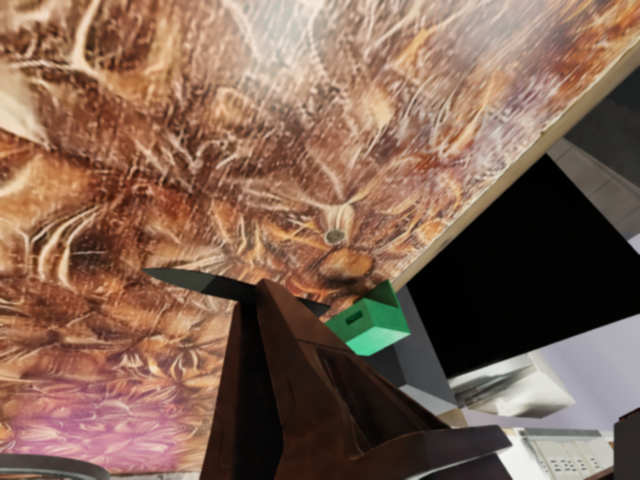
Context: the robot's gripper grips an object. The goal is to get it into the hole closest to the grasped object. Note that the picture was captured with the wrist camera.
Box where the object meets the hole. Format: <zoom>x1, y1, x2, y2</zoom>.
<zoom>290, 270, 390, 370</zoom>
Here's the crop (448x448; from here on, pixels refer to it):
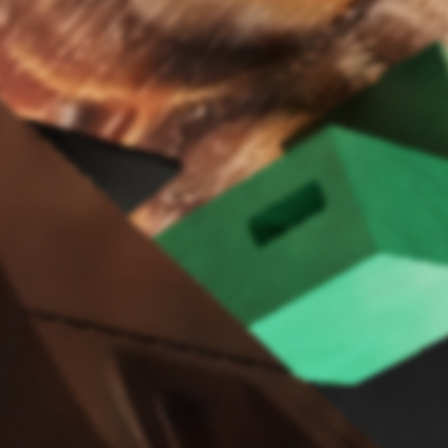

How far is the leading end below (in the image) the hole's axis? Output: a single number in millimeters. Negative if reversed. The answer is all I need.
0.3

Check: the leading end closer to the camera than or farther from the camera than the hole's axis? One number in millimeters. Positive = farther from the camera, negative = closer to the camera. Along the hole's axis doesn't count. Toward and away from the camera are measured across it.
-1.5

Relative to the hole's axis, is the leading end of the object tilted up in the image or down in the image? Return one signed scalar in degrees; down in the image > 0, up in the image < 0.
1

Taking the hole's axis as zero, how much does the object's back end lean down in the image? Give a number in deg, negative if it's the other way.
-1

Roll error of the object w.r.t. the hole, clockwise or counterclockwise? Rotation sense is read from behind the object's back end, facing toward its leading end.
counterclockwise

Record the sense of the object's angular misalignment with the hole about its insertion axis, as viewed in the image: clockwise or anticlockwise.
anticlockwise

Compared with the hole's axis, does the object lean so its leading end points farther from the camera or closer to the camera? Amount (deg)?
farther, 2°

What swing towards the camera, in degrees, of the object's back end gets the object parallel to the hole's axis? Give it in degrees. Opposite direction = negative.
-2
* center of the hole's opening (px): (286, 213)
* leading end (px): (153, 188)
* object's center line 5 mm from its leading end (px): (122, 181)
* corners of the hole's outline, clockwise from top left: (246, 220), (316, 177), (328, 207), (256, 250)
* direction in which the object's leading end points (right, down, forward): [0.61, 0.31, 0.73]
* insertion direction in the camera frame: [0.64, 0.29, 0.71]
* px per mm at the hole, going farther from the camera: 7.4
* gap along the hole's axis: 25.4 mm
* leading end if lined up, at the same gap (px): (142, 182)
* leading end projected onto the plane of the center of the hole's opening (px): (297, 219)
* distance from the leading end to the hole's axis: 1.6 mm
